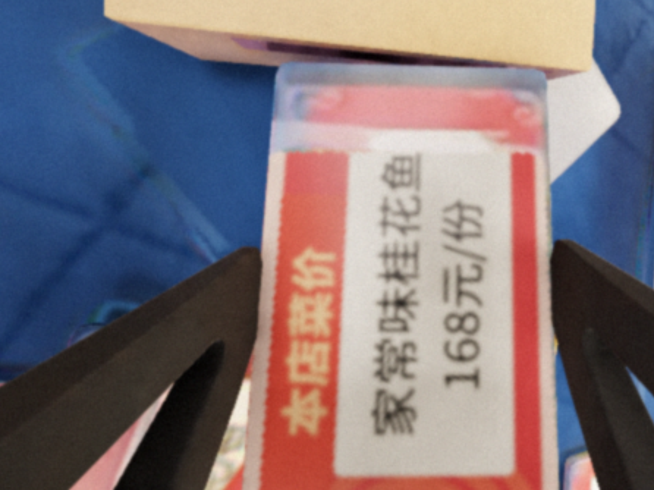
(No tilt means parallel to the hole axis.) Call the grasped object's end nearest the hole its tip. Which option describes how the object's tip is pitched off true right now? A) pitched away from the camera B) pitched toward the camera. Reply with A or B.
A

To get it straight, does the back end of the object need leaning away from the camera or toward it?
Away from the camera

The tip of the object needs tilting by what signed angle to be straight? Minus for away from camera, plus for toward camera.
+8.9°

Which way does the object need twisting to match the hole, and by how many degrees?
Clockwise, 13.8°

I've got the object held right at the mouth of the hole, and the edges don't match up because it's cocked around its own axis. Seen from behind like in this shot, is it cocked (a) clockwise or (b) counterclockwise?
b

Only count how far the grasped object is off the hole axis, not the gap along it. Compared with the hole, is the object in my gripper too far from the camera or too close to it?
It's too close to the camera.
